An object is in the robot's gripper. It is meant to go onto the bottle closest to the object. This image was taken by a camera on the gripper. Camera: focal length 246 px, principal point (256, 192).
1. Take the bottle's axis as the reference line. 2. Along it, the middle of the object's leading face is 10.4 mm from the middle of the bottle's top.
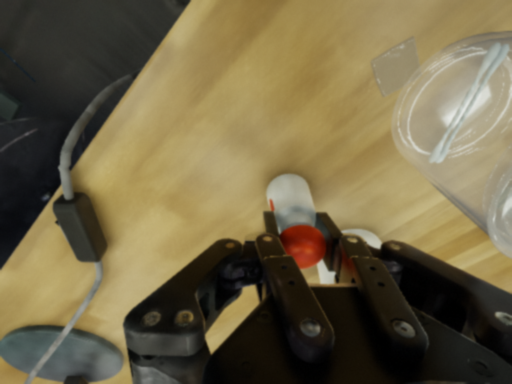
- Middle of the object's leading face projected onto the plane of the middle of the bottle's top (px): (296, 231)
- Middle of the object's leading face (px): (299, 243)
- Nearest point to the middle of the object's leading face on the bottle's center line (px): (300, 246)
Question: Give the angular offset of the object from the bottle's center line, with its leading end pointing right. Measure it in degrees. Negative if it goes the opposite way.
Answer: 1
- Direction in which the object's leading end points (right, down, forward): [-0.02, -0.55, 0.84]
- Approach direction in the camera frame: [-0.03, -0.55, 0.83]
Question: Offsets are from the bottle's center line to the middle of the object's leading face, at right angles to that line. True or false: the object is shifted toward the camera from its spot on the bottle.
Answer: True
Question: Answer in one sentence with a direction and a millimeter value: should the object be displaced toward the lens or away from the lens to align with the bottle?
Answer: It should be displaced 3 mm away from the lens.
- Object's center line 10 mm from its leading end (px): (302, 255)
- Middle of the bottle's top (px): (297, 234)
